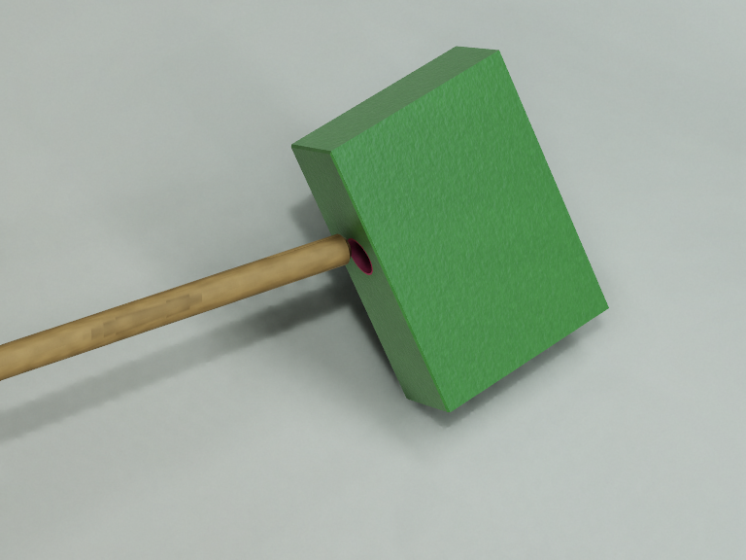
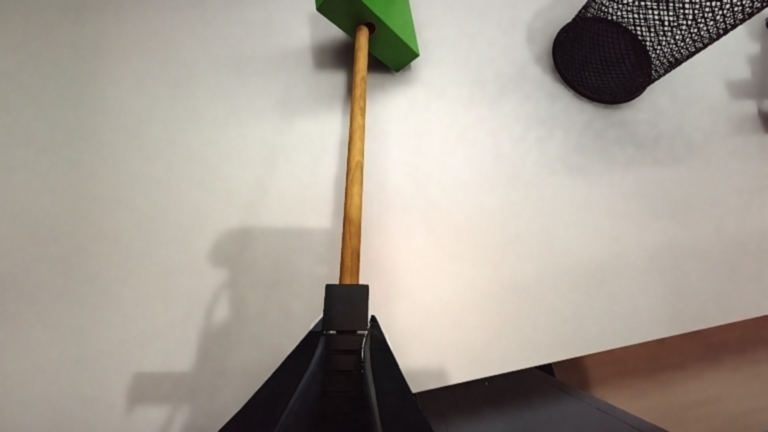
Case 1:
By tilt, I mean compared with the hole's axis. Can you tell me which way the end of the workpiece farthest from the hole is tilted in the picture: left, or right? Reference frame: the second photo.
Left

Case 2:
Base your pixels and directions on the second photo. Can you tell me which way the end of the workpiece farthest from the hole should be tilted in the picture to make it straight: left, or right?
Right

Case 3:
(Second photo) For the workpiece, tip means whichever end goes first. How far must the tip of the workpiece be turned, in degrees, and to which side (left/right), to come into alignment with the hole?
7 degrees, left

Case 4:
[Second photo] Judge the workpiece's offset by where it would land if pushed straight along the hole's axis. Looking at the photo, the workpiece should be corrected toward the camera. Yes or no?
No

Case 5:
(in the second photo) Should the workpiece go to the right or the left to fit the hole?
It should go to the right.

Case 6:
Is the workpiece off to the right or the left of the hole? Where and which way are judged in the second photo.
It's off to the left.

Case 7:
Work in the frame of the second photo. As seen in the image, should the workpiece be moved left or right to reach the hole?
Right

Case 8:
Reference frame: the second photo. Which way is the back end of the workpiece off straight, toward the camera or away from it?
Toward the camera, by 11°.
